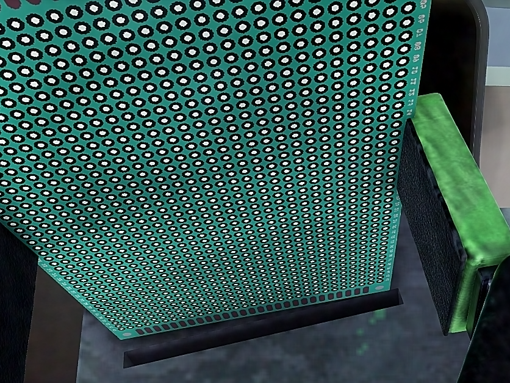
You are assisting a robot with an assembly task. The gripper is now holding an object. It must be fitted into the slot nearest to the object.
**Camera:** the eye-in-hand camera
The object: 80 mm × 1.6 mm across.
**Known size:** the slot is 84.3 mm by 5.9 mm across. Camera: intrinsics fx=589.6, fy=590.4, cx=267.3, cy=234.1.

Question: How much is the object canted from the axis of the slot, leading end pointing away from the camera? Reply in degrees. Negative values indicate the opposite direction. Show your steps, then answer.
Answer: If it were straight, the object would be seen about 37° from end-on
It's seen about 22° from end-on
Its rear end leans 37 - 22 = 15° toward the camera, so its leading end points away from the camera
=> +15
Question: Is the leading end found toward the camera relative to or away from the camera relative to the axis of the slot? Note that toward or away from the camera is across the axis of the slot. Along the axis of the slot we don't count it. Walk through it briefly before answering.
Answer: Leading end at (253, 312), slot at (260, 328)
Gap along the axis ≈ 4.7 mm
Pushed straight in, it lands at (257, 321)
Its miss has a component of 7.7 px away from the camera
Scale that way ≈ 2.77 px/mm
Offset = 7.7 / 2.77 = 2.8 mm
=> Away
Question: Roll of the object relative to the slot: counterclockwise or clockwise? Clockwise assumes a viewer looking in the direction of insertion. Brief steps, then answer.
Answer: Across its leading end, its midline runs from (120, 337) to (388, 287)
Matched to the slot, that would run from (120, 340) to (387, 284)
So it's rolled about 2° clockwise
=> Clockwise
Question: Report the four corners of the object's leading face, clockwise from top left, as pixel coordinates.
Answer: (120, 334), (388, 285), (389, 290), (120, 339)
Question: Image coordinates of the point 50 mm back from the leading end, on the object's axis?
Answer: (220, 231)
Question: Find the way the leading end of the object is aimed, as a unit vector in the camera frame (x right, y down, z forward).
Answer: [0.12, 0.47, 0.87]
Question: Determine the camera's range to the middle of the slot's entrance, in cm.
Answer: 17.6 cm
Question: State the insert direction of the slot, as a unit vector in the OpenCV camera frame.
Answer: [0.21, 0.66, 0.72]
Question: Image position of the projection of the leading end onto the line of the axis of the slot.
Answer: (256, 319)
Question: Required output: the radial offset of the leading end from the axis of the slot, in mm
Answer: 2.8 mm
